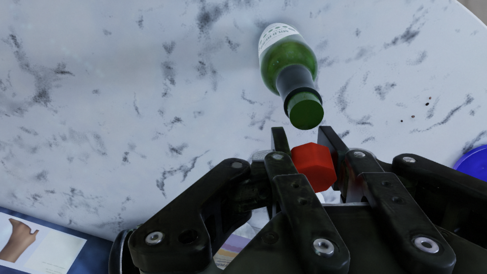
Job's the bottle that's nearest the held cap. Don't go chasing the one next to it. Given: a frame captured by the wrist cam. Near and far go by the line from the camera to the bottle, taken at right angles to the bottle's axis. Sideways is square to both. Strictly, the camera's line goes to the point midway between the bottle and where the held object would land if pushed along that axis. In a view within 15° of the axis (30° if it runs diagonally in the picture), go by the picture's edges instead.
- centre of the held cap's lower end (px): (308, 159)
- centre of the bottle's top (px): (306, 115)
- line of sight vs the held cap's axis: 48.3°
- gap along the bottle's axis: 26.9 mm
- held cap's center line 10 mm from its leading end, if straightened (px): (311, 171)
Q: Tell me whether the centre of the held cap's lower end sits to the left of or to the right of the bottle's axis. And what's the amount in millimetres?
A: 7.0 mm left
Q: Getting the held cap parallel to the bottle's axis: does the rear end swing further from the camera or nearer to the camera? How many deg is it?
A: 10.2° nearer
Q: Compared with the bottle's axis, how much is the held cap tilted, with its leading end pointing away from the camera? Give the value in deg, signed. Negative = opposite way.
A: -10.2
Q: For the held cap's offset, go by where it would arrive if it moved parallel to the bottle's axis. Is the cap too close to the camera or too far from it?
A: Too far
